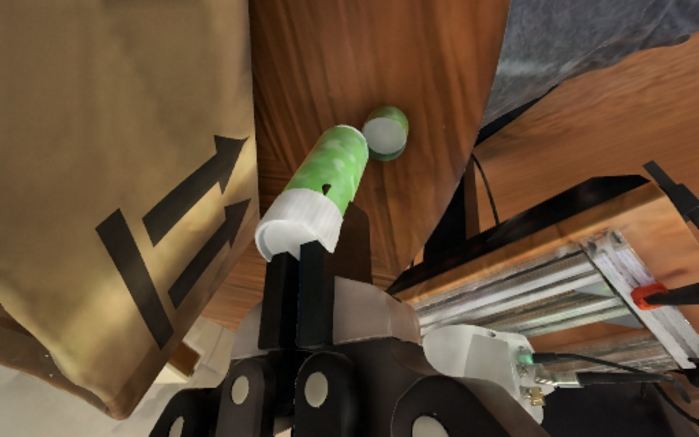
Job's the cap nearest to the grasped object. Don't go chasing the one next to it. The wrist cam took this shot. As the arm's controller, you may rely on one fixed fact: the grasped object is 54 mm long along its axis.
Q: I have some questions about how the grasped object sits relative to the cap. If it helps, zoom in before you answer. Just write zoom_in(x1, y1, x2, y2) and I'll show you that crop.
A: zoom_in(160, 30, 450, 320)
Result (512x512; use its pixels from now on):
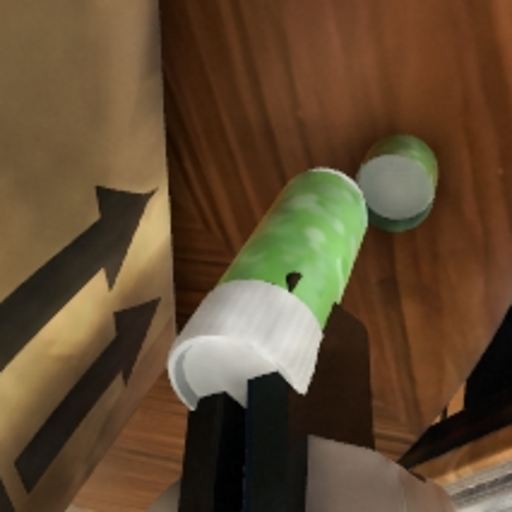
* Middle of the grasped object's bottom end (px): (327, 204)
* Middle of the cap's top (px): (395, 185)
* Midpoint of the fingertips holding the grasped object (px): (293, 321)
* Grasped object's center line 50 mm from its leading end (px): (244, 369)
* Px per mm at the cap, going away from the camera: 4.1
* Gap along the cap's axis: 18.3 mm
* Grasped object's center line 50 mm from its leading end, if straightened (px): (240, 369)
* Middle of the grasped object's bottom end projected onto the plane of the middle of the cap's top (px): (346, 168)
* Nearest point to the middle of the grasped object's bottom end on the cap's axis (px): (382, 223)
